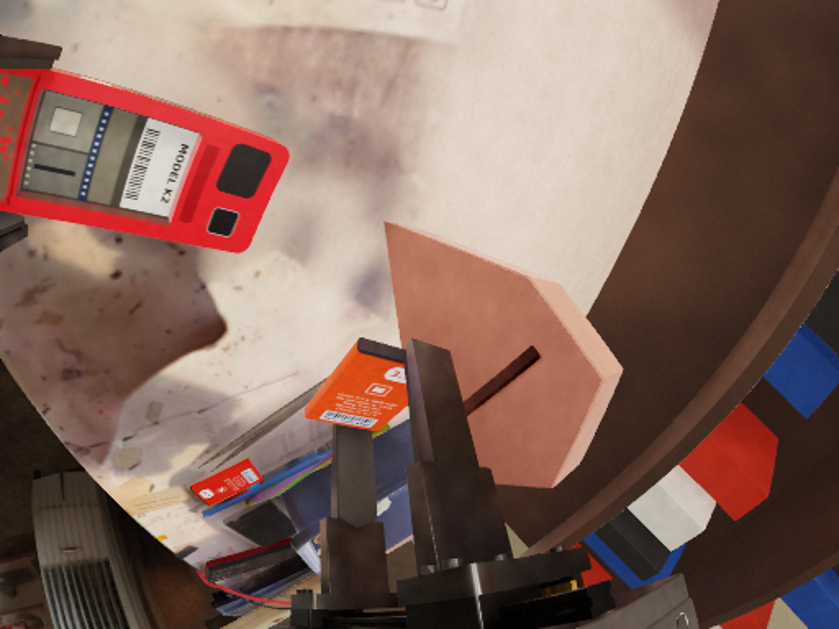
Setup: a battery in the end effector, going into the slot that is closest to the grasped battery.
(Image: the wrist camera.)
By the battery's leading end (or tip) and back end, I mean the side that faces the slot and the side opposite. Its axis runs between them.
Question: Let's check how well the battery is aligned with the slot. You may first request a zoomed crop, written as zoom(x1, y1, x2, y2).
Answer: zoom(260, 200, 610, 550)
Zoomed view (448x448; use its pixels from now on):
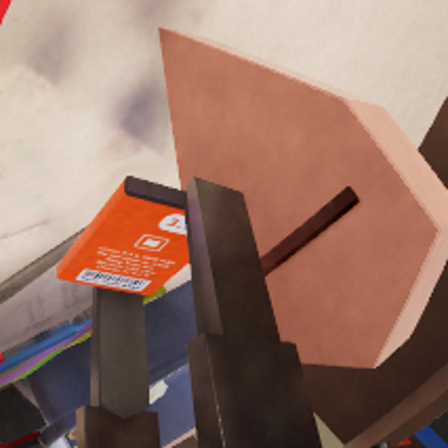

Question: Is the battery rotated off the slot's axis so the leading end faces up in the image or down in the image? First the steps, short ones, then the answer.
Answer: Leading end at (189, 255)
30 mm back along its center line: (99, 236)
If it were straight, that would be at (111, 271)
The difference has a component of 37.1 px up in the image
At about 3.62 px/mm, that's 37.1 / 3.62 = 10.2 mm
Its back end leans asin(10.2 / 30) = 20° that way, so its leading end points down in the image
So: down

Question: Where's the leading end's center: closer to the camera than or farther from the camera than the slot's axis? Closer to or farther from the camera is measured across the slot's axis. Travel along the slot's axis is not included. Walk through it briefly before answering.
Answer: Leading end at (189, 255), slot at (295, 241)
Gap along the axis ≈ 24.9 mm
Pushed straight in, it lands at (239, 244)
Its miss has a component of 54.5 px farther from the camera
Scale that way ≈ 2.44 px/mm
Offset = 54.5 / 2.44 = 22.3 mm
So: farther

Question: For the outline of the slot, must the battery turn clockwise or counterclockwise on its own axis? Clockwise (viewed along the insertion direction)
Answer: counterclockwise

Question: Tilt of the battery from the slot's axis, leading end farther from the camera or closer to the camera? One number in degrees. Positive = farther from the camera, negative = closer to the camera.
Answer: -12

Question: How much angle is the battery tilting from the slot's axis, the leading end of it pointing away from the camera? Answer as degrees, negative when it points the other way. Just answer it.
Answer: -12

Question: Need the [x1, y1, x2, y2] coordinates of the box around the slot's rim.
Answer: [239, 184, 360, 289]

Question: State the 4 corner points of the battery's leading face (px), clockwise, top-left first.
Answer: (149, 282), (237, 203), (241, 220), (150, 296)

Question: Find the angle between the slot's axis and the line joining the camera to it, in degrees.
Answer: 33
